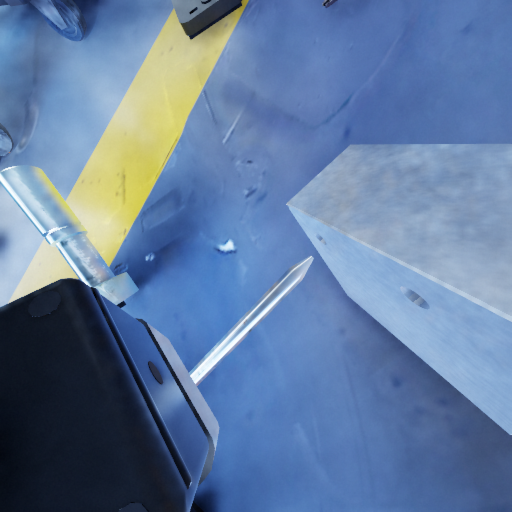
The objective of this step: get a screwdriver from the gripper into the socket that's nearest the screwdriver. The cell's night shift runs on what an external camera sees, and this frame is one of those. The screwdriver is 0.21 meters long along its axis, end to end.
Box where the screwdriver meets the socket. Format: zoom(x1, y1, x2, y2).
zoom(240, 210, 370, 340)
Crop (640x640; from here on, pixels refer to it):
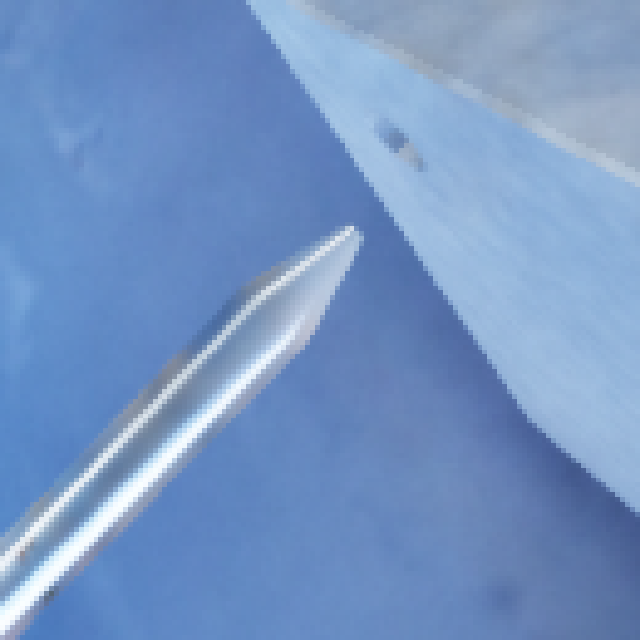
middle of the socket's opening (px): [393, 139]
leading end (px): [356, 230]
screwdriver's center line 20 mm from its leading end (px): [156, 432]
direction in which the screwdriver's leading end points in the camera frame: [0.67, -0.72, -0.16]
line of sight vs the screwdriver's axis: 88°
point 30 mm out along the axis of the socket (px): [100, 400]
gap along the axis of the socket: 8 mm
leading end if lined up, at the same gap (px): [316, 207]
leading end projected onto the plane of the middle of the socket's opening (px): [443, 153]
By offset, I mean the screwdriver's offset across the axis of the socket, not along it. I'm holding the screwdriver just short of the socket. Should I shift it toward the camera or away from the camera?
I should shift it away from the camera.
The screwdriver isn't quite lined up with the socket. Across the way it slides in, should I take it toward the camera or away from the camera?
away
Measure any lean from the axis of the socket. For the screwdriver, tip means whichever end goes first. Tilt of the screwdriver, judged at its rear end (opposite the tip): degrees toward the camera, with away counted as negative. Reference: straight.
-6°
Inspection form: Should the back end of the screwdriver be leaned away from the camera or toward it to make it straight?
The back end should be leaned 6° toward the camera.
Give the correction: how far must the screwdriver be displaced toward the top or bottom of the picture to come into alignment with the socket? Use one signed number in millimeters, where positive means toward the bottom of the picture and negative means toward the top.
-3 mm
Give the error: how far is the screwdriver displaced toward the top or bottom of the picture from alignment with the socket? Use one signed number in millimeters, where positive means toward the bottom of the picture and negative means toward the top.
+3 mm
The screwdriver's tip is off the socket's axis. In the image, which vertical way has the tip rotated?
Up
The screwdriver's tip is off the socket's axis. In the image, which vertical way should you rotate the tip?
Down
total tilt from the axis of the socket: 7°
